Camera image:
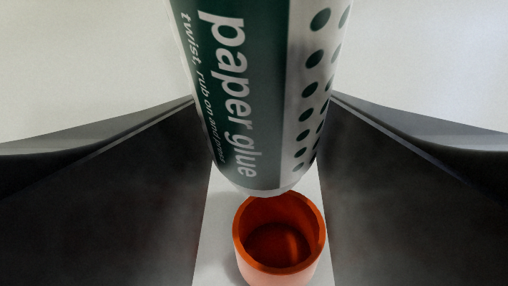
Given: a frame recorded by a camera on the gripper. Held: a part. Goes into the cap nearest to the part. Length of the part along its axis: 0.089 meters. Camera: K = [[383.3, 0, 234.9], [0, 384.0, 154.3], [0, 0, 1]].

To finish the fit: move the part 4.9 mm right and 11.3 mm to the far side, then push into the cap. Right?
Not yet. That move goes the wrong way. Tilt the part's top 8° to the far side, pivoting on its leading end. Shift the part 4.9 mm right and 11.3 mm to the near side. Then push it straight in.
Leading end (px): (263, 157)
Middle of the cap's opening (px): (278, 228)
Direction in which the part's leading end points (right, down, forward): [0.08, 0.45, 0.89]
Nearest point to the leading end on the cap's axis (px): (281, 194)
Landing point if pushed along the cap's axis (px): (263, 194)
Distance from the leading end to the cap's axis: 12.3 mm
